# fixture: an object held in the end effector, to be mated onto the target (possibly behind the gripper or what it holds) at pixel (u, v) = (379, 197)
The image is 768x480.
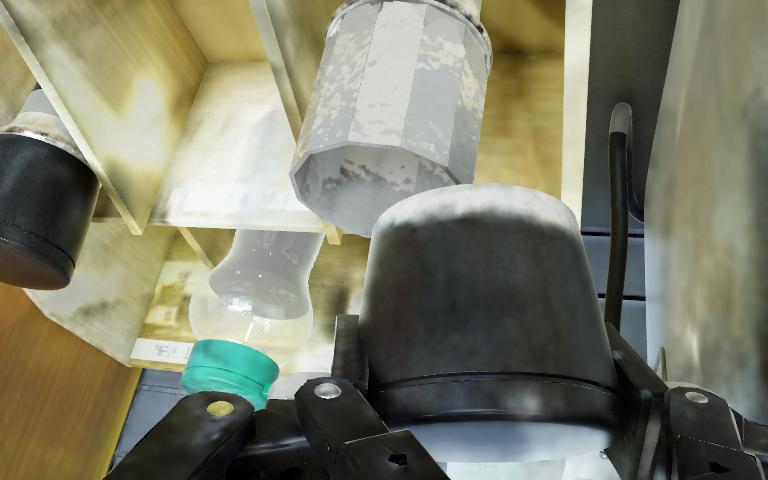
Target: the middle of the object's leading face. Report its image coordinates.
[473, 231]
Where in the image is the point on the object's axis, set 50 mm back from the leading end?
[481, 438]
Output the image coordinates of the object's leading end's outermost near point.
[490, 181]
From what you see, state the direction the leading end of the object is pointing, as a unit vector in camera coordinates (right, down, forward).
[0.02, -0.90, 0.43]
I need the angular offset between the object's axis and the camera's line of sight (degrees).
64°
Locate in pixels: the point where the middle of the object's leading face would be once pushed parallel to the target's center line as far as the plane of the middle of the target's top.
[477, 199]
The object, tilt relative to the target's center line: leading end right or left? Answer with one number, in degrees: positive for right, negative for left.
-9
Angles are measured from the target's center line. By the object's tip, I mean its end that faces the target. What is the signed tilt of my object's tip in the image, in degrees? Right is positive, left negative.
-9°
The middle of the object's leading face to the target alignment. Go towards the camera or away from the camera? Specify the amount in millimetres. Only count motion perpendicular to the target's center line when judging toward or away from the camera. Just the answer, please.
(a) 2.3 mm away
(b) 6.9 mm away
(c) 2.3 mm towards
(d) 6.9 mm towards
b
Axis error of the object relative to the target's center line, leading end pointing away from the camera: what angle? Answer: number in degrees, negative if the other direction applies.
-2
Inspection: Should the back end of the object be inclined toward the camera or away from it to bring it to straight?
The back end should be inclined 2° toward the camera.
